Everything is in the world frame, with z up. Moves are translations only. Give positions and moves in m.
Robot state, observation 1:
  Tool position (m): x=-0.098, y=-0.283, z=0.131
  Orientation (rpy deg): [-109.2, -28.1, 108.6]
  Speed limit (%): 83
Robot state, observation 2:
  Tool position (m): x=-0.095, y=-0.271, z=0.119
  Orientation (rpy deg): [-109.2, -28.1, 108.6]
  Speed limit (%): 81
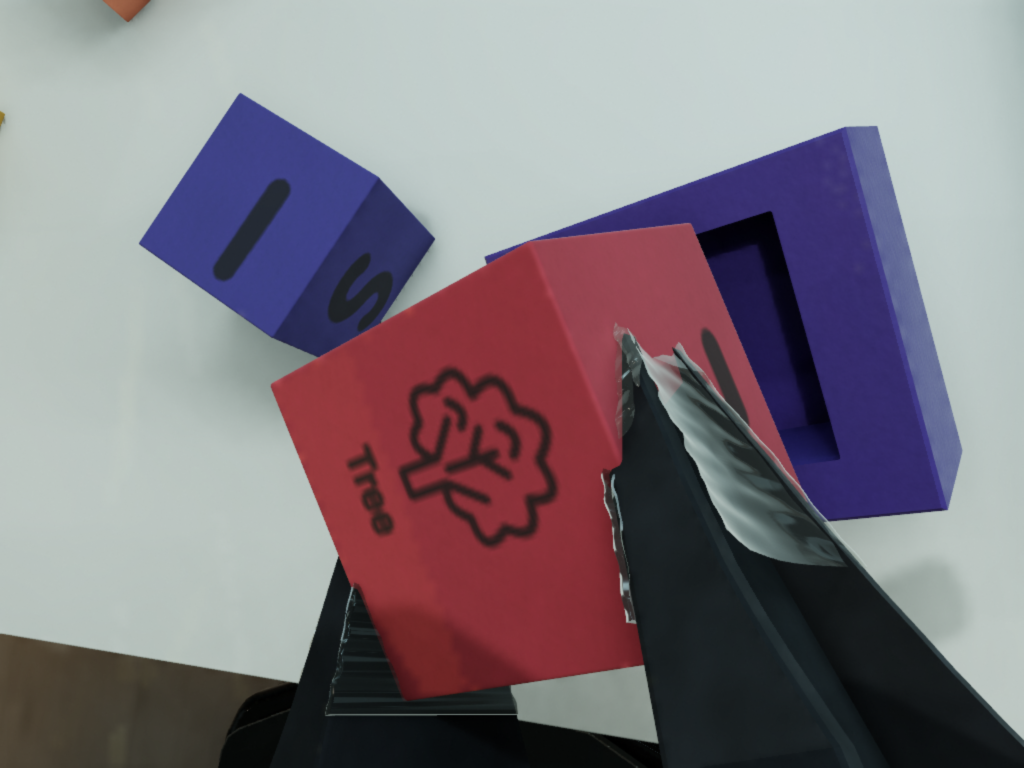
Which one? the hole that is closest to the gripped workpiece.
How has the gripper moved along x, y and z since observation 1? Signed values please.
x=0.003, y=0.012, z=-0.012
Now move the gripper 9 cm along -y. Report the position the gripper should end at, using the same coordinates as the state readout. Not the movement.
x=-0.095, y=-0.361, z=0.119
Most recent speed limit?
81%
